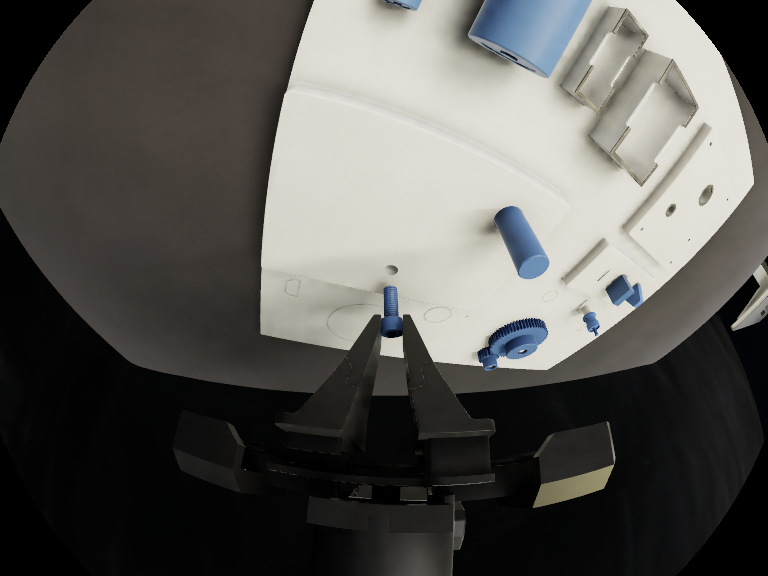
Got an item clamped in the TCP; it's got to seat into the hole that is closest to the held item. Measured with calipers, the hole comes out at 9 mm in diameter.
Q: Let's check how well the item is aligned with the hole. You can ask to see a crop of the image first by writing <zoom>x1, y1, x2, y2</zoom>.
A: <zoom>350, 240, 460, 350</zoom>
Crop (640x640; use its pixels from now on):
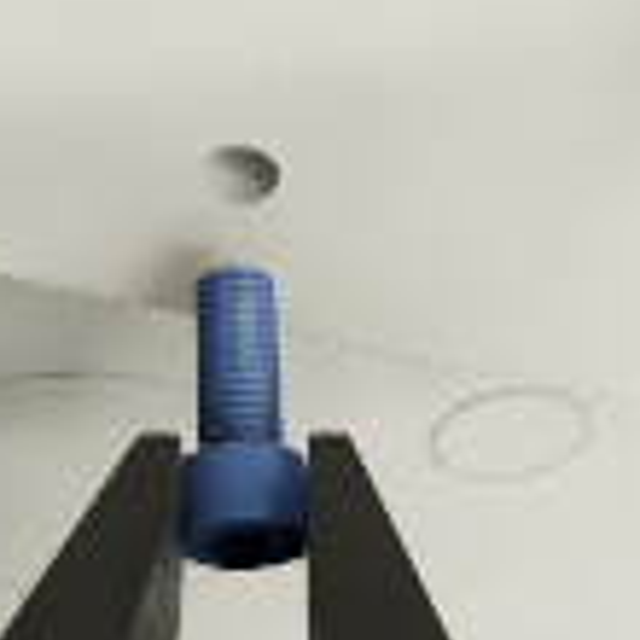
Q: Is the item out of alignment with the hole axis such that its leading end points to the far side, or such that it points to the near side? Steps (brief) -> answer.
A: If it were straight, the item would be seen about 51° from end-on
It's seen about 58° from end-on
Its rear end leans 58 - 51 = 7° to the far side, so its leading end points to the near side
So: near side
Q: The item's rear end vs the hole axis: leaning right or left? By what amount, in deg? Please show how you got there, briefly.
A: Leading end at x=235, y=286
20 mm back along its center line: x=241, y=466
If it were straight, that would be at x=243, y=453
The difference has a component of 2.8 px left
At about 10.62 px/mm, that's 2.8 / 10.62 = 0.3 mm
Its rear end leans asin(0.3 / 20) = 1° that way, so its leading end points right
So: left, 1 deg
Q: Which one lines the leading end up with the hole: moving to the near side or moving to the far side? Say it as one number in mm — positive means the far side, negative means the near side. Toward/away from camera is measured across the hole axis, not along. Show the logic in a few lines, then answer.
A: Leading end at x=235, y=286, hole at x=233, y=178
Gap along the axis ≈ 7.9 mm
Pushed straight in, it lands at x=232, y=227
Its miss has a component of 49.2 px to the far side
Scale that way ≈ 6.5 px/mm
Offset = 49.2 / 6.5 = 7.6 mm
So: -7.6
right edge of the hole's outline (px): x=278, y=176
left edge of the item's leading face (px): x=194, y=288
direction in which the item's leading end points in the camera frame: [-0.02, -0.85, 0.53]
